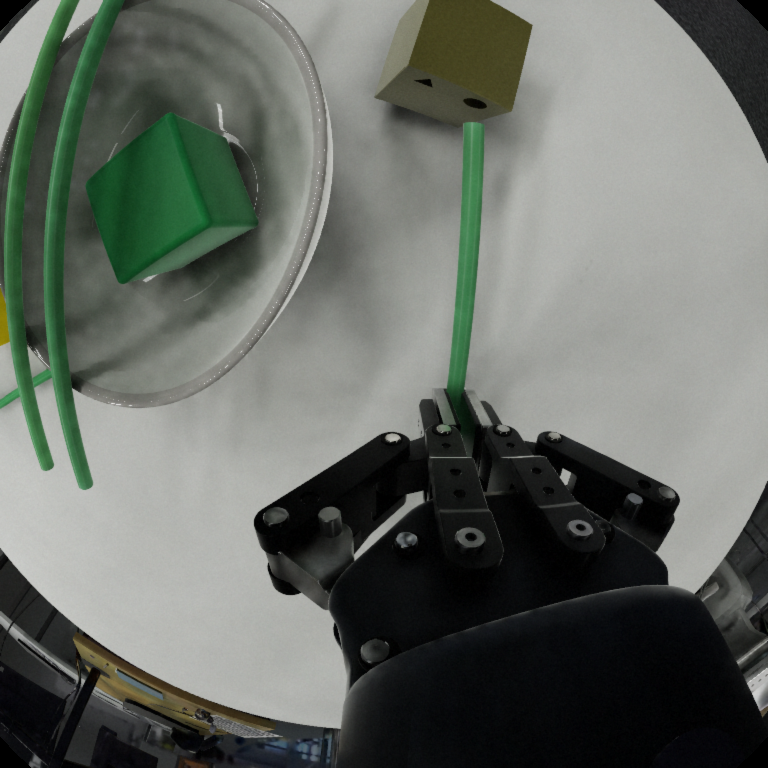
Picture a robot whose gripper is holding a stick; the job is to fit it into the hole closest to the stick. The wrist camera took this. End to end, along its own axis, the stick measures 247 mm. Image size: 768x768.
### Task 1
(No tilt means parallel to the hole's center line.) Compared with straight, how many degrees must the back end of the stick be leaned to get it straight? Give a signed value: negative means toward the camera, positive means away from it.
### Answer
-7°
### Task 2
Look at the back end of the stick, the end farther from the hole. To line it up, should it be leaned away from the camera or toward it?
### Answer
Toward it
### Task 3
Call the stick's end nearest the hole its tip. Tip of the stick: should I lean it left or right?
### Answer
Right.
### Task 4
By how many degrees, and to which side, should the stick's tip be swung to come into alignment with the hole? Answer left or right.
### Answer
13 degrees, right
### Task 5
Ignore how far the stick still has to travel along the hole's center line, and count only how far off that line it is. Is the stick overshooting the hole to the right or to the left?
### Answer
right
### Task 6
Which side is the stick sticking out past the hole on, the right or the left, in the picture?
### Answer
right
